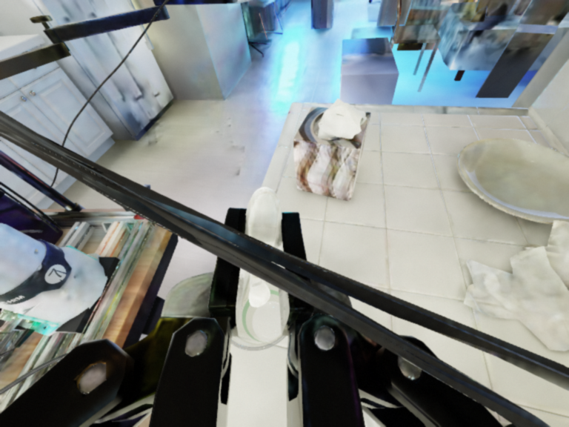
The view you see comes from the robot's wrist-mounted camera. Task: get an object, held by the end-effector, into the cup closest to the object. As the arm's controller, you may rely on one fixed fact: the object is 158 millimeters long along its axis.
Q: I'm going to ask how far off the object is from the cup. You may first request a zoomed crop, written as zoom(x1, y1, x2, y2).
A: zoom(100, 177, 350, 427)
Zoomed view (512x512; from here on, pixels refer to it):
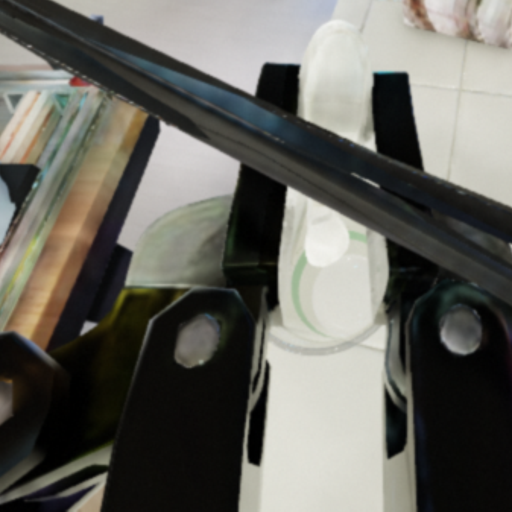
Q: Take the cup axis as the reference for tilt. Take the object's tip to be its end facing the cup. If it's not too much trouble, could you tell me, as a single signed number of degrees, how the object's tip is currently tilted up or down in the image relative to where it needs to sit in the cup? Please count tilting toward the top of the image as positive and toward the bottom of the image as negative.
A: +2°
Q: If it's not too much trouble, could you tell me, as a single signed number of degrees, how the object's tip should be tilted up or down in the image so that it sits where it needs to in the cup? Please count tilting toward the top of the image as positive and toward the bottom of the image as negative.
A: -2°
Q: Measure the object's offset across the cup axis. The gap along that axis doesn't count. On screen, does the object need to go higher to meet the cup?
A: Yes
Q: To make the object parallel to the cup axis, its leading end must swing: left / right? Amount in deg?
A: right, 12 degrees
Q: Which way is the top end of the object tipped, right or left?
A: It's tipped right.
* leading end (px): (318, 265)
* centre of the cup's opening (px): (321, 252)
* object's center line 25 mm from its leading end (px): (319, 250)
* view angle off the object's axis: 12 degrees
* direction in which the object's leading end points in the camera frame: [-0.13, 0.56, 0.82]
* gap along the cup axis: 0.0496 m
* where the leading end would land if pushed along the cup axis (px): (337, 290)
